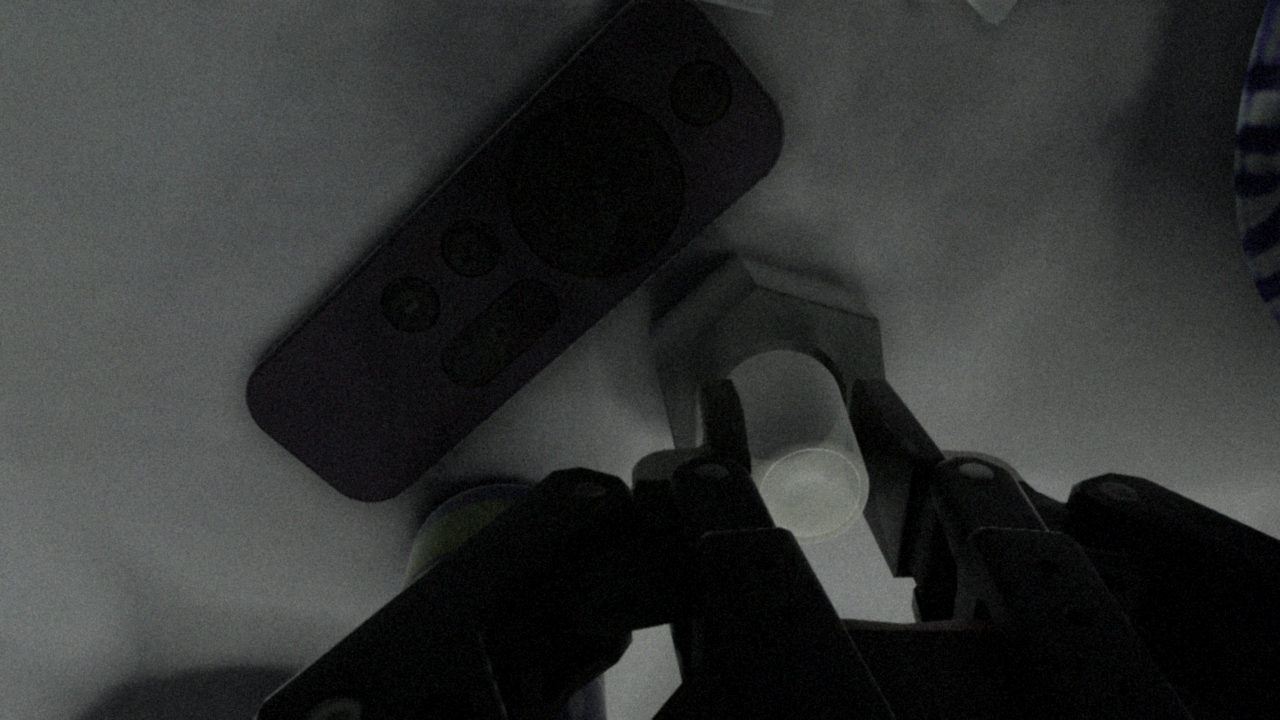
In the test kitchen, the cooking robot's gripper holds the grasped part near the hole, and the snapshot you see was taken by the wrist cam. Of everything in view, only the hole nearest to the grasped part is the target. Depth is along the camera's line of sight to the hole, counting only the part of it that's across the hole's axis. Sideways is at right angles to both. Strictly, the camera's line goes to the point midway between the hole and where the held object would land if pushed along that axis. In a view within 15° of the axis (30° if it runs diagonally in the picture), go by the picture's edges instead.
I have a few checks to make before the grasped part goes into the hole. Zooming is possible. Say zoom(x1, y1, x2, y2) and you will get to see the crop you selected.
zoom(630, 210, 920, 500)
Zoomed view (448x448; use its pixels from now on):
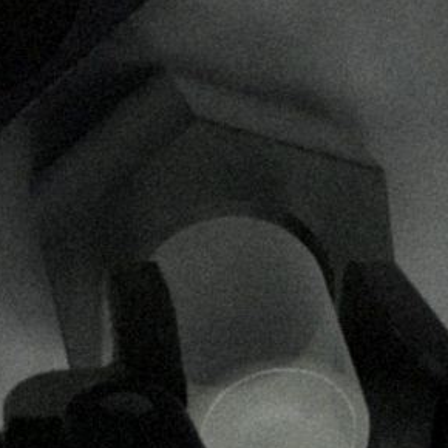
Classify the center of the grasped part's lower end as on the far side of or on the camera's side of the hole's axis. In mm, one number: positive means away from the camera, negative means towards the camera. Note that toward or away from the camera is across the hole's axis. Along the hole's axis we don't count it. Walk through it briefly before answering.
Leading end at (228, 304), hole at (228, 300)
Gap along the axis ≈ 4.7 mm
Pushed straight in, it lands at (221, 289)
Its miss has a component of 12.9 px towards the camera
Scale that way ≈ 6.16 px/mm
Offset = 12.9 / 6.16 = 2.1 mm
Final answer: -2.1
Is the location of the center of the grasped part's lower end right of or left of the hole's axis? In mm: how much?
0.2 mm left
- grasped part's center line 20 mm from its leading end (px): (253, 374)
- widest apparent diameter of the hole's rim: 215 px
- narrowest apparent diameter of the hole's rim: 188 px
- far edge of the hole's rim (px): (269, 382)
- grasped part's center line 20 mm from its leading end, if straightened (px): (263, 373)
